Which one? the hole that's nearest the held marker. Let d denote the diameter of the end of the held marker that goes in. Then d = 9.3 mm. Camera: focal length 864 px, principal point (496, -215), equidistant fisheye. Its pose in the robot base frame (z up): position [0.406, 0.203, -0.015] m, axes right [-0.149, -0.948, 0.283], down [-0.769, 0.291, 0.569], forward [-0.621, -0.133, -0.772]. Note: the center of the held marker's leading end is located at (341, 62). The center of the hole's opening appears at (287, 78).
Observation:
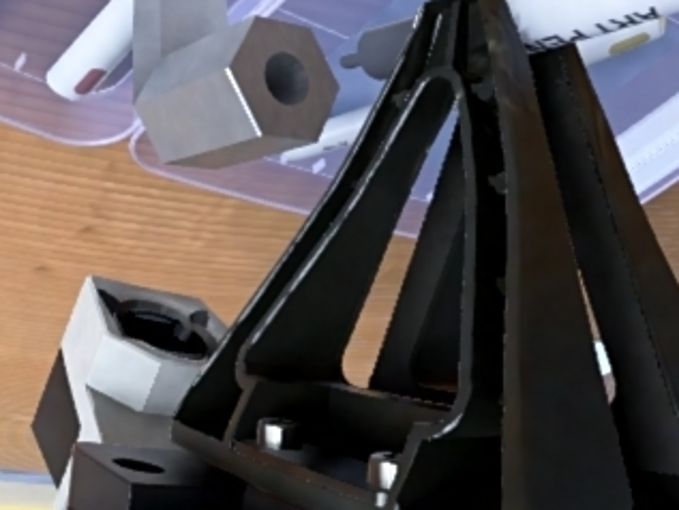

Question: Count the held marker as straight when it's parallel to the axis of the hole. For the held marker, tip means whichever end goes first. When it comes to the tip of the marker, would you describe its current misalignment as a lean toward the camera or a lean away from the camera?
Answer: Away
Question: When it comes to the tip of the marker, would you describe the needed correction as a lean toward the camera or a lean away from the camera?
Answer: Toward
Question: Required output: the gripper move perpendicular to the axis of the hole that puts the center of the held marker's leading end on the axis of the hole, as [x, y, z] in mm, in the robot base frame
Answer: [1.7, 1.3, 0.4]
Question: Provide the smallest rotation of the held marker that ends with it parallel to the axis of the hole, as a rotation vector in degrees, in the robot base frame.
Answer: [5, 3, 0]
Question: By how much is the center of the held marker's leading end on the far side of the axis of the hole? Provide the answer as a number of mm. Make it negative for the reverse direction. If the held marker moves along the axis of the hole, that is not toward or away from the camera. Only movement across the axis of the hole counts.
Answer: 2.0
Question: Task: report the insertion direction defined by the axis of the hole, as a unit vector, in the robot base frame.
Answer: [-0.52, 0.79, -0.32]
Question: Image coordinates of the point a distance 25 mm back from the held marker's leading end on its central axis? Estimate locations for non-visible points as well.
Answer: (442, 39)
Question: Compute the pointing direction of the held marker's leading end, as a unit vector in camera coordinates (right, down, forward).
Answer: [-0.76, 0.36, 0.55]
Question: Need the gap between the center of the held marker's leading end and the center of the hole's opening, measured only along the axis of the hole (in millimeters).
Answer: 13.3
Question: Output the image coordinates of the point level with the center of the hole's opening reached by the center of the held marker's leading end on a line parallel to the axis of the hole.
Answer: (296, 79)
